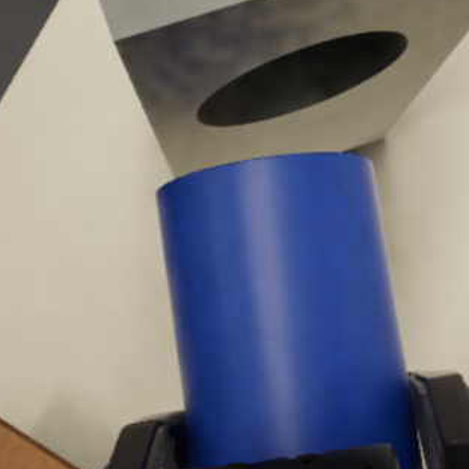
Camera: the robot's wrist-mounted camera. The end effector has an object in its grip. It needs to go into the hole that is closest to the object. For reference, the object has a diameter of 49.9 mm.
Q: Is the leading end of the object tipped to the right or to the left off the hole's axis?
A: right
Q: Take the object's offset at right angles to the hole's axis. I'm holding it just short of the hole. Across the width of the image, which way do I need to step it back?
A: To the right.
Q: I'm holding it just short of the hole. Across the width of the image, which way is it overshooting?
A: To the left.
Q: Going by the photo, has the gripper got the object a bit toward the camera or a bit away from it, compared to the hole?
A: A bit toward the camera, 4.5 mm.
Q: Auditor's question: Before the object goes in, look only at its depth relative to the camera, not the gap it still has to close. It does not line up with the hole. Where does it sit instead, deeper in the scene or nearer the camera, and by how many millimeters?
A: Nearer the camera, 4.5 mm
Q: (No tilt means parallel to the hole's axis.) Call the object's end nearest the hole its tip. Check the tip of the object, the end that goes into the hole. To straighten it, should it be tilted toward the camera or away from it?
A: Toward the camera
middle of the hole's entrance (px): [303, 82]
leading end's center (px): [265, 180]
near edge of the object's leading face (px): [252, 158]
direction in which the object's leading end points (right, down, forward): [-0.16, -0.98, 0.12]
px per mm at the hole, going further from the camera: 1.1
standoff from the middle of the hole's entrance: 19.6 mm
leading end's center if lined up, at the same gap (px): [331, 159]
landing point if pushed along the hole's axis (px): [236, 101]
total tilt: 11°
